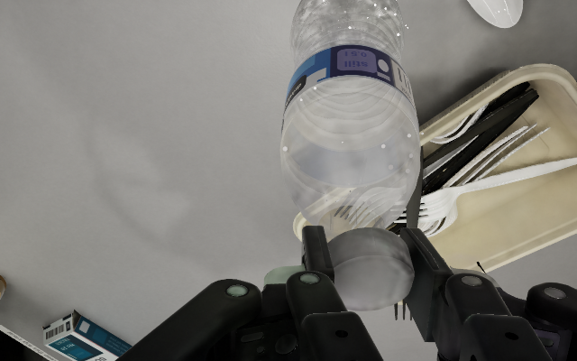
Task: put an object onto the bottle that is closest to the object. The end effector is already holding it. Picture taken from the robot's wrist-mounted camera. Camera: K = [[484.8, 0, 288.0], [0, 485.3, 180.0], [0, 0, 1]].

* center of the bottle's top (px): (351, 247)
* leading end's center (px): (363, 256)
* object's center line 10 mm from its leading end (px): (367, 280)
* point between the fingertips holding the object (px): (359, 251)
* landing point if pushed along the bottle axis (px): (362, 235)
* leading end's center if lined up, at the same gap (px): (352, 268)
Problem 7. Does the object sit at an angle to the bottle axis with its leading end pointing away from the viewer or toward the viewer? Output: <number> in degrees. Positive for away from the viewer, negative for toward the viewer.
+0.2
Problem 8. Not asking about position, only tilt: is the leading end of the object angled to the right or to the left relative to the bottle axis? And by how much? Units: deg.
left, 5.4°
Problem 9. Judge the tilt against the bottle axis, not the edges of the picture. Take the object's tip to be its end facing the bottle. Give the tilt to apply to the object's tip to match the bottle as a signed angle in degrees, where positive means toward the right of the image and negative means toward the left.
+5.4°
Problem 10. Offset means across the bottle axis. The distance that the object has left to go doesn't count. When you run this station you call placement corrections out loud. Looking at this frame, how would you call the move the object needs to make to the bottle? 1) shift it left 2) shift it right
1
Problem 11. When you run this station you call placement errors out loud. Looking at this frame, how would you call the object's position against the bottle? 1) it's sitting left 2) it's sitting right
2
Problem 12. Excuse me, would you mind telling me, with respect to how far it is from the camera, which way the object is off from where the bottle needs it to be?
Too near the camera
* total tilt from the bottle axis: 5.4°
